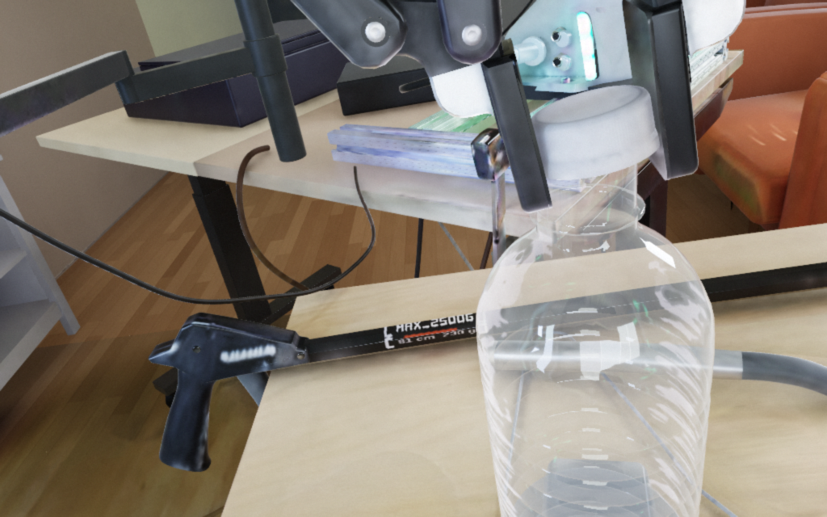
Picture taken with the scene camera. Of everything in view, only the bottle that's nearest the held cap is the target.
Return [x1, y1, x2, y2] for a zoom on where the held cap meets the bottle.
[430, 80, 720, 370]
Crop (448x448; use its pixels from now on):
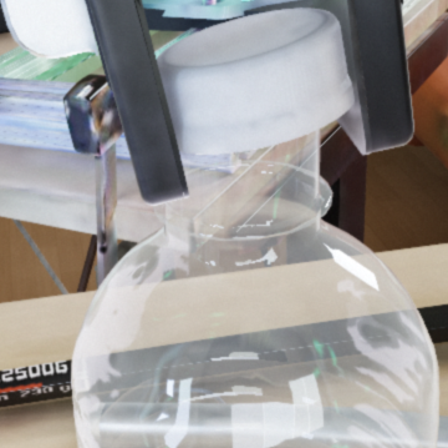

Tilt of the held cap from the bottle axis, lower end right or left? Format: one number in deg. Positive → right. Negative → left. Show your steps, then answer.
Lower end at (256, 115)
10 mm back along its center line: (243, 52)
If it were straight, that would be at (254, 50)
The difference has a component of 11.4 px left
At about 7.15 px/mm, that's 11.4 / 7.15 = 1.6 mm
Its back end leans asin(1.6 / 10) = 9° that way, so its lower end points right
Final answer: 9

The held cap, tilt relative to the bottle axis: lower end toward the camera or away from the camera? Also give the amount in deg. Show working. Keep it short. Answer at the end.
Lower end at (256, 115)
10 mm back along its center line: (243, 52)
If it were straight, that would be at (254, 50)
The difference has a component of 0.6 px away from the camera
At about 2.05 px/mm, that's 0.6 / 2.05 = 0.3 mm
Its back end leans asin(0.3 / 10) = 2° that way, so its lower end points toward the camera
Final answer: toward, 2°
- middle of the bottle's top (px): (239, 190)
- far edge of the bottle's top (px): (239, 156)
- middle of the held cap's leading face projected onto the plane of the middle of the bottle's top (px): (257, 190)
